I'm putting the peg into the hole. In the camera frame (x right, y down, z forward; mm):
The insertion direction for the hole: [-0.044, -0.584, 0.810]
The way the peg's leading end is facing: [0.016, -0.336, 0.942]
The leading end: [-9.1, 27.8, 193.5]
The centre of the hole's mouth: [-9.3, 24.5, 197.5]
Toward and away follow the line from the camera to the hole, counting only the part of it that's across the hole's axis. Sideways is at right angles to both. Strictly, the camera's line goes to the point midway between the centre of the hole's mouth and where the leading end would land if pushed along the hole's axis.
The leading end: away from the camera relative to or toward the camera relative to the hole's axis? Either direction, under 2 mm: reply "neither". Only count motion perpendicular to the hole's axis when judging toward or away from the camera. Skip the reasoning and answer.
neither
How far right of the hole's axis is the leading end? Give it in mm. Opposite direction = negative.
0
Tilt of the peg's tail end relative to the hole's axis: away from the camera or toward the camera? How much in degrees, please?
16 degrees toward
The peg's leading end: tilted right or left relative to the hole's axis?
Right
